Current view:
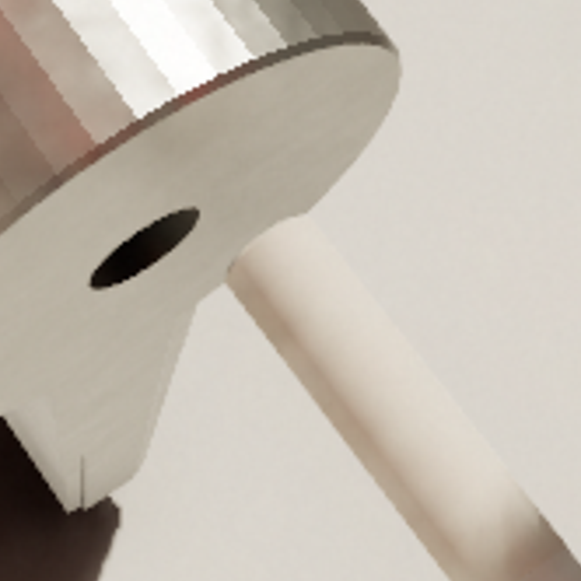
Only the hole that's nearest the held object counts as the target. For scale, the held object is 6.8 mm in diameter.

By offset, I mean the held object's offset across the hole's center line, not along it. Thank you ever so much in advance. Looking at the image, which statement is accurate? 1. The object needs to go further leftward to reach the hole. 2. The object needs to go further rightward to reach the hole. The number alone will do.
1
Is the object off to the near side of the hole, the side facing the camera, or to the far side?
near
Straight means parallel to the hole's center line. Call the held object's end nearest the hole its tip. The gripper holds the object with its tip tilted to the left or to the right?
The tip is tilted to the left.
